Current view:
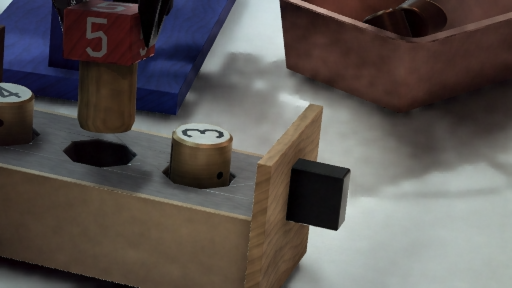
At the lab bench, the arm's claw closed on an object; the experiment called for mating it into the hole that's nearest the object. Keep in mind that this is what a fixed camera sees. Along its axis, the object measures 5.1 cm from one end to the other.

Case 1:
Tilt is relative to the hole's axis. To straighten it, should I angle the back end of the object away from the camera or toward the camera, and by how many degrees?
Toward the camera, 10 degrees
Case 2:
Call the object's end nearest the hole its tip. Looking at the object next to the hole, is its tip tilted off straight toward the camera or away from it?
Its tip is tilted off toward the camera.
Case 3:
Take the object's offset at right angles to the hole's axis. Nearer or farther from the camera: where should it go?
nearer
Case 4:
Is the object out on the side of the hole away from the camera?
Yes
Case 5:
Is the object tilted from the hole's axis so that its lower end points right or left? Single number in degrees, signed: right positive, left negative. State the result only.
2
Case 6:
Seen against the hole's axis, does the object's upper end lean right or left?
Left
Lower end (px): (105, 128)
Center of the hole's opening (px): (99, 153)
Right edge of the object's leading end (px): (132, 129)
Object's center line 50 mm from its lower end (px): (110, 9)
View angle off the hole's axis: 68 deg
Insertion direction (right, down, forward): [-0.10, 0.92, 0.37]
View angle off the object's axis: 78 deg
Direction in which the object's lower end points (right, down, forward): [-0.06, 0.97, 0.22]
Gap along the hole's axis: 10.6 mm
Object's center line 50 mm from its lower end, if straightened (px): (114, 14)
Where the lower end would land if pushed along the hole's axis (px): (104, 151)
